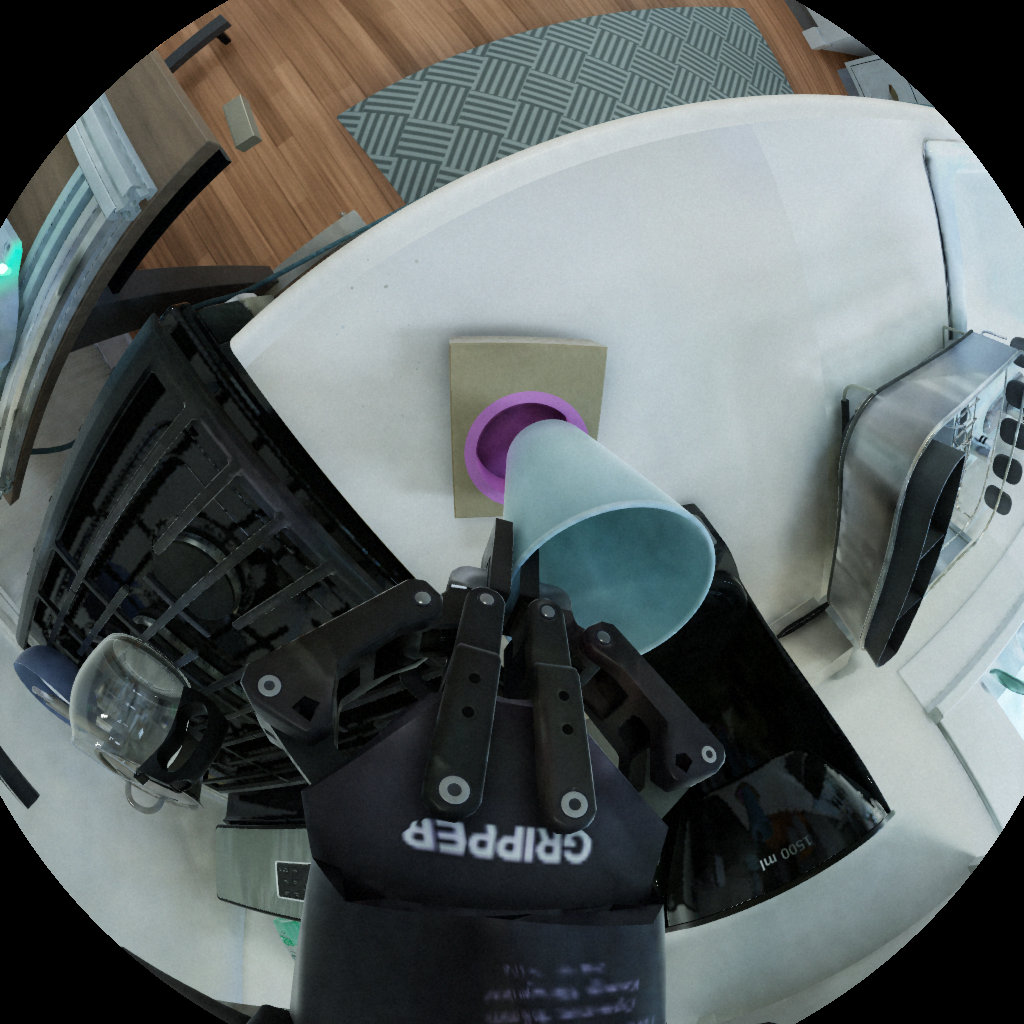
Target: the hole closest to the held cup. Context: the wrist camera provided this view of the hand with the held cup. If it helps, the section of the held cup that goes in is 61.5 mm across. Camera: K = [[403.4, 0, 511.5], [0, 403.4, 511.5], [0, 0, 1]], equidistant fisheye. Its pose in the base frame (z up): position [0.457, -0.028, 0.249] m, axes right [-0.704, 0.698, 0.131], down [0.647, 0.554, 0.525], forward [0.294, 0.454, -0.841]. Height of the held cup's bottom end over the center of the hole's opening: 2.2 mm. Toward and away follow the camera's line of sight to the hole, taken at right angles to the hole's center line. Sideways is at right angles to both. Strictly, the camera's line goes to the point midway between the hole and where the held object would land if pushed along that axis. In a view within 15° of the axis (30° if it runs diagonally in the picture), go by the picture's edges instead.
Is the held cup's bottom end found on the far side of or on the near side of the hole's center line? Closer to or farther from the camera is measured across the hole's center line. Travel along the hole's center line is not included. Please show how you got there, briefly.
Leading end at (548, 458), hole at (528, 452)
Gap along the axis ≈ 2.2 mm
Pushed straight in, it lands at (548, 457)
Its miss has a component of 12.4 px to the far side
Scale that way ≈ 1.39 px/mm
Offset = 12.4 / 1.39 = 8.9 mm
Answer: Far side

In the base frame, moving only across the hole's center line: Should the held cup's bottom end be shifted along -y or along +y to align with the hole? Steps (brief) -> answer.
Move right ≈ -10.4 mm, along [-0.94, 0.35, 0.00]
Move to the far side ≈ -8.9 mm, along [0.35, 0.94, 0.00]
y: -10.4 × 0.35 + -8.9 × 0.94 = -12.0 mm
Answer: -y

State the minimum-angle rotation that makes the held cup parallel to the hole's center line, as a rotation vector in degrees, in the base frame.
[0, -1, 0]

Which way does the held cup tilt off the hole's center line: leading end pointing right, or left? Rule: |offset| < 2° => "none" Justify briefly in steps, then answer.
Leading end at (548, 458)
50 mm back along its center line: (567, 497)
If it were straight, that would be at (568, 496)
The difference has a component of 1.3 px left
At about 1.85 px/mm, that's 1.3 / 1.85 = 0.7 mm
Its back end leans asin(0.7 / 50) = 1° that way, so its leading end points right
Answer: none

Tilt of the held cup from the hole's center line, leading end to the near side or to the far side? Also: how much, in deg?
0°

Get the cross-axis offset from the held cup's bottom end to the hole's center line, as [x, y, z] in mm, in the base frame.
[6.6, -11.9, 0.0]

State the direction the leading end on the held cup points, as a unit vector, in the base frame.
[-0.01, 0.00, -1.00]

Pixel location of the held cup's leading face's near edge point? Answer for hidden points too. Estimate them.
(532, 422)

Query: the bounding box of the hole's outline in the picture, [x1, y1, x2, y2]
[475, 402, 578, 498]

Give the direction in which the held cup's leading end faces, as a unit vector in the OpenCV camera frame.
[-0.12, -0.53, 0.84]

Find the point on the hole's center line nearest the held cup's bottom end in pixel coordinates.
(528, 454)
